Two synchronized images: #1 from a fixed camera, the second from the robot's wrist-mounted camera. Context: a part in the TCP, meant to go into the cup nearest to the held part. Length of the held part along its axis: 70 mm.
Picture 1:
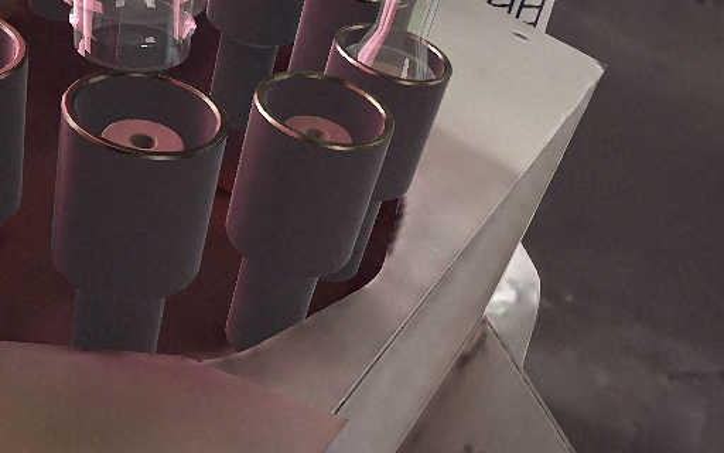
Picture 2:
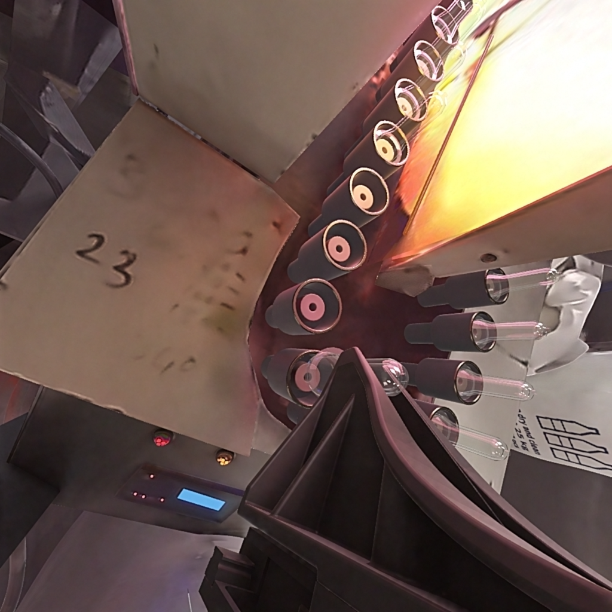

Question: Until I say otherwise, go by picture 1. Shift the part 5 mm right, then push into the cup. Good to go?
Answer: No. Tilt the part's tail end 5 degrees right, pivoting on its leading end. Then make that move, and push it straight in.
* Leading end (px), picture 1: (132, 45)
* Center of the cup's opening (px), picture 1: (148, 109)
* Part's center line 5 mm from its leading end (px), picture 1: (133, 24)
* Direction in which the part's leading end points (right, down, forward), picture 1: [-0.18, 0.79, 0.58]
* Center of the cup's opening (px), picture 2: (313, 379)
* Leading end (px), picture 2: (322, 374)
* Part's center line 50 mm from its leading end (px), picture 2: (373, 376)
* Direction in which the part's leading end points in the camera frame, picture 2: [-0.42, 0.20, 0.89]
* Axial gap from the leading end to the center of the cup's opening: 17 mm
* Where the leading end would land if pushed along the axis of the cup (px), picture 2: (311, 371)
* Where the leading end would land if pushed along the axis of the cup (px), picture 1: (125, 107)

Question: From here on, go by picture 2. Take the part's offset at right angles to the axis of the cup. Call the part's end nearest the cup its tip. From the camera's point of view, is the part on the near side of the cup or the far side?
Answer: The near side.

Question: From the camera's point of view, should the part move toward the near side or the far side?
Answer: Toward the far side.
